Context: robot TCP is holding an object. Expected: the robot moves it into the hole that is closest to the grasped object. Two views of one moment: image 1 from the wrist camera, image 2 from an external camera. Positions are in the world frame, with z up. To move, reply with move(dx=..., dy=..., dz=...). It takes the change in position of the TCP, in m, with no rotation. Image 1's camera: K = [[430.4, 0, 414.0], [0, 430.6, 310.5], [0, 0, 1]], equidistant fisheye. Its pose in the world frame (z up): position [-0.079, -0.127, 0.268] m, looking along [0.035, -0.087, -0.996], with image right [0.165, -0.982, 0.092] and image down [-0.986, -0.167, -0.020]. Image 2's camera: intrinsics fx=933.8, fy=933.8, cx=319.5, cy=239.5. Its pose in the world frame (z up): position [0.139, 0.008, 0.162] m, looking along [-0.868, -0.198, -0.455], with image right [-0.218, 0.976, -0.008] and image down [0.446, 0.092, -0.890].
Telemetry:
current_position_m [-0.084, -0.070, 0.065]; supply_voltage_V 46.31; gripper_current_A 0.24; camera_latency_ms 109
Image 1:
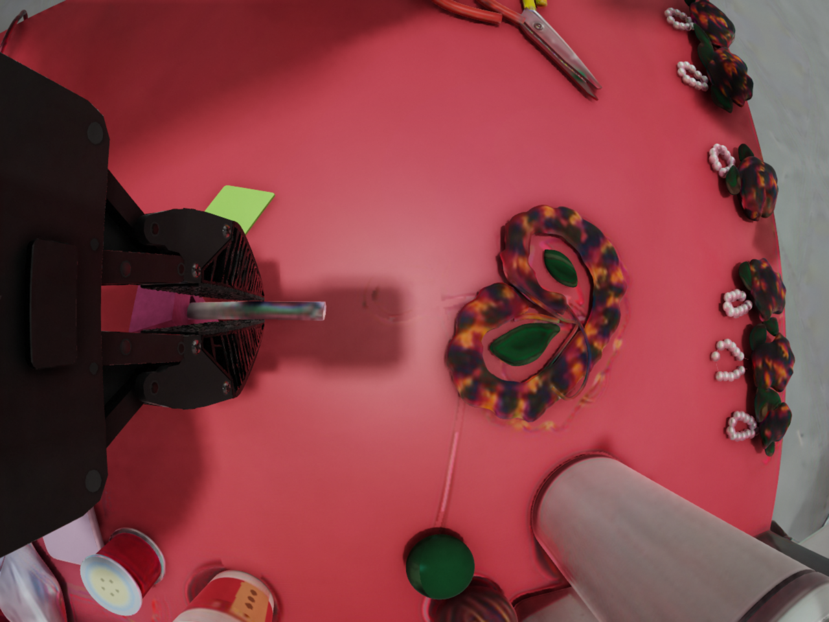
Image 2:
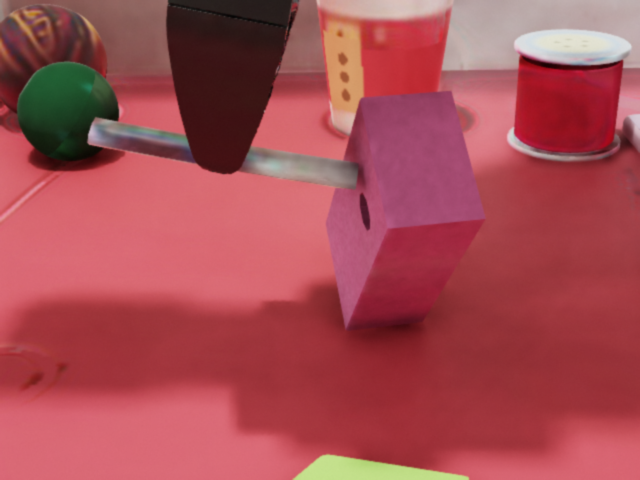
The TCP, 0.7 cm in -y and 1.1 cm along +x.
move(dx=0.011, dy=-0.007, dz=0.000)
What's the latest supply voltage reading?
46.31 V
